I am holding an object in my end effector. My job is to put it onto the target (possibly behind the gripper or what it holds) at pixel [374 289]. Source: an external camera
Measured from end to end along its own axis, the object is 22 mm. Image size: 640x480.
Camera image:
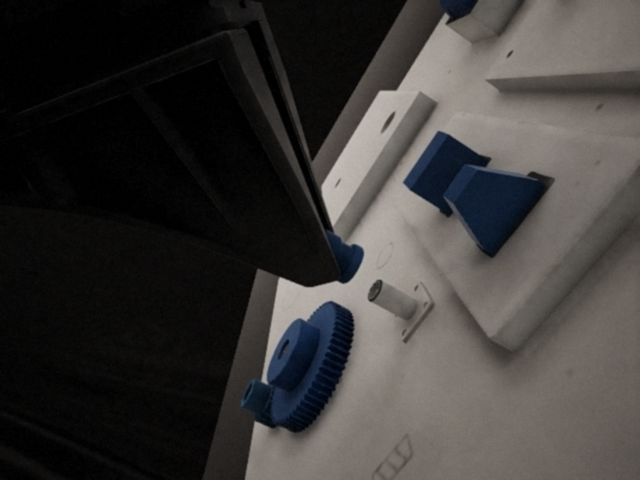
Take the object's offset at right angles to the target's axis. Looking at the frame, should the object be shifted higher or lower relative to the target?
Lower

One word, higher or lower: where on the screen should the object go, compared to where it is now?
lower

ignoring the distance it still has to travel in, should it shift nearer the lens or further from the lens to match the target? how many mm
nearer the lens, 2.3 mm
